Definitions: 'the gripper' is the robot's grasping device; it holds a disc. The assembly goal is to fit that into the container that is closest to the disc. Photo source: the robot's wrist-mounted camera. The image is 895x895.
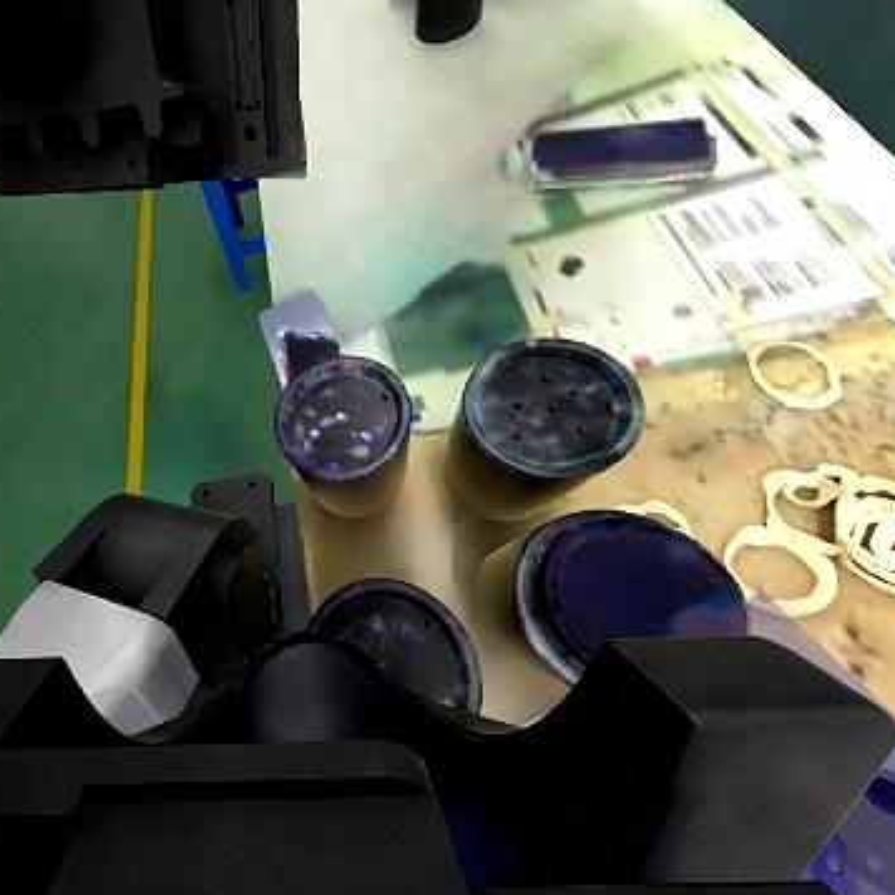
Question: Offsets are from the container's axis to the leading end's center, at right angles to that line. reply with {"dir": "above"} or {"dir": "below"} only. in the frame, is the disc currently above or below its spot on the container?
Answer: {"dir": "below"}
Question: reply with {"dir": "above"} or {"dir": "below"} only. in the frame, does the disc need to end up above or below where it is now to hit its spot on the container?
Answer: {"dir": "above"}
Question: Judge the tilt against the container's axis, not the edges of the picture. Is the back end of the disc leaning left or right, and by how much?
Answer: Right, 12.9°
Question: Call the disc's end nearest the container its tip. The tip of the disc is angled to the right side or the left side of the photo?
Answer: It is angled to the left side.
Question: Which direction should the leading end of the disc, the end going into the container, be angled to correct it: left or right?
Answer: right
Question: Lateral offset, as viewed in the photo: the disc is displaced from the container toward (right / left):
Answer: Left
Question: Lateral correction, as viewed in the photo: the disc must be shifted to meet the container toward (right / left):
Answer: Right
